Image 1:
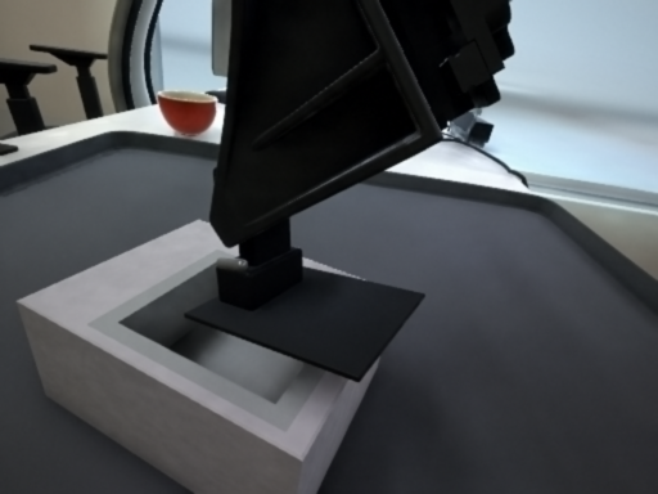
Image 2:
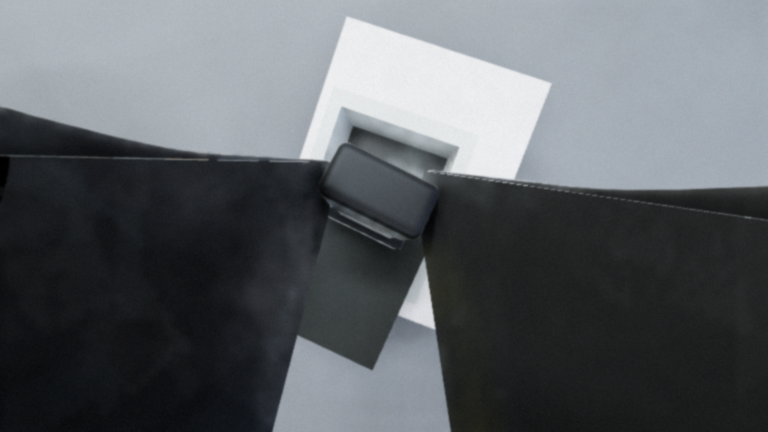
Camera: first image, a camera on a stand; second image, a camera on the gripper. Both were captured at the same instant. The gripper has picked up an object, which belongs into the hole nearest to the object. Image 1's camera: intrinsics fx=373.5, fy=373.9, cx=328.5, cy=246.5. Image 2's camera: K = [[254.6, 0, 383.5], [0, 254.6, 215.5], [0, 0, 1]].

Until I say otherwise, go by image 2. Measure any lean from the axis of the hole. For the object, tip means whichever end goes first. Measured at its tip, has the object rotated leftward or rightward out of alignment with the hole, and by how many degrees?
Leftward, 9°
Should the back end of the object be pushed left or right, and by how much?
Left, 9°
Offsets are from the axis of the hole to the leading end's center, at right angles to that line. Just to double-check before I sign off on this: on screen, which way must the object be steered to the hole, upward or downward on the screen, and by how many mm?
Upward, 29.5 mm
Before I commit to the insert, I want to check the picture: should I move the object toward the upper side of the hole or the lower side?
Move it toward the upper side in the picture.
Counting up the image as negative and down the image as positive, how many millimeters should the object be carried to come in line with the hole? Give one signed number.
-29.5 mm
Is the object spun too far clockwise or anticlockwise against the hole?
clockwise
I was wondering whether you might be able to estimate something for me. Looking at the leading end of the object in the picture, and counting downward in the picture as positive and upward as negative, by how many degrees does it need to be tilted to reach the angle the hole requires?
-9°
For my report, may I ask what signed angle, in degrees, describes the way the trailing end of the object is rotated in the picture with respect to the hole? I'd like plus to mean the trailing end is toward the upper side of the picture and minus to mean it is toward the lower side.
+9°
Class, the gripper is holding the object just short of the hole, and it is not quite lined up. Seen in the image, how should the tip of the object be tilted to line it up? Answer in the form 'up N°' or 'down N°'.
up 9°
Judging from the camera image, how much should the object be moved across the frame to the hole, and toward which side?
10.7 mm toward the right
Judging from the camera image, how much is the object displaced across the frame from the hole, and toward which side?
10.7 mm toward the left
